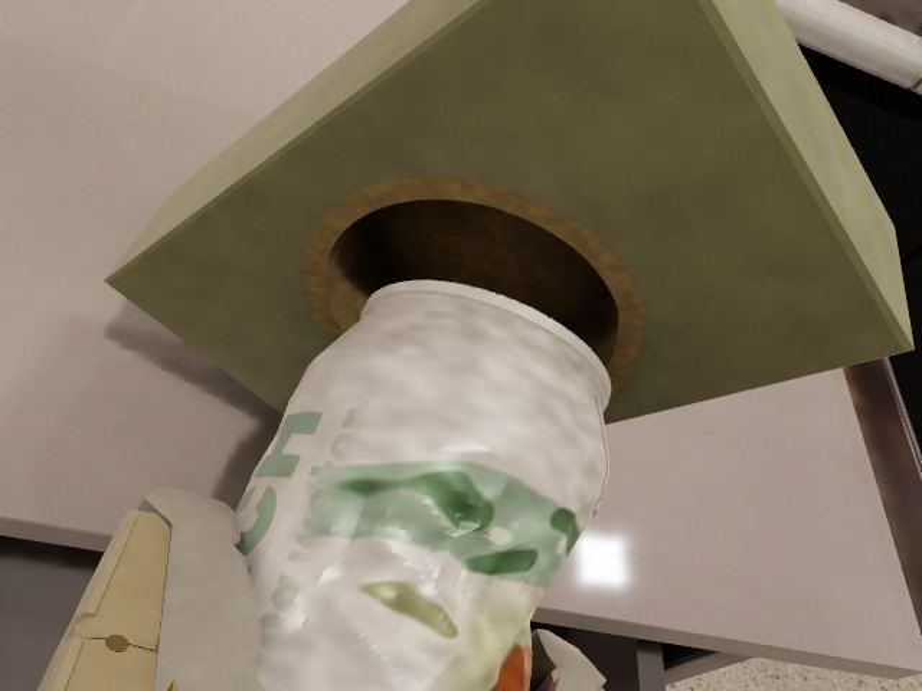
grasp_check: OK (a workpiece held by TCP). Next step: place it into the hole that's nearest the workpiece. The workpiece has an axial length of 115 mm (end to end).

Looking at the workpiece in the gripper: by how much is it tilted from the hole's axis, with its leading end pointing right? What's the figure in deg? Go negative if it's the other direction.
4
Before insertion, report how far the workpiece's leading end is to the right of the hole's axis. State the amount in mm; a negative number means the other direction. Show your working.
Leading end at (484, 355), hole at (468, 319)
Gap along the axis ≈ 8.0 mm
Pushed straight in, it lands at (493, 328)
Its miss has a component of 26.4 px right
Scale that way ≈ 4.56 px/mm
Offset = 26.4 / 4.56 = 5.8 mm
=> 5.8
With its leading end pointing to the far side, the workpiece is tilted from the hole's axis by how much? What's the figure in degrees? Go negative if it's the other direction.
-13
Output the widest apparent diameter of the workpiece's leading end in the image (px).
259
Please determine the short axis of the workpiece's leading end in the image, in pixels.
112
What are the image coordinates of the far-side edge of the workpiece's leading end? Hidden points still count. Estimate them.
(470, 401)
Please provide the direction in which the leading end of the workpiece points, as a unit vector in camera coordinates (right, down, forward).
[0.34, -0.84, 0.43]
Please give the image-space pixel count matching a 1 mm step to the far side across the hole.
2.9
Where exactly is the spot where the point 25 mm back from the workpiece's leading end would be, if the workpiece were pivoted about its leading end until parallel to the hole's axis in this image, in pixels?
(455, 454)
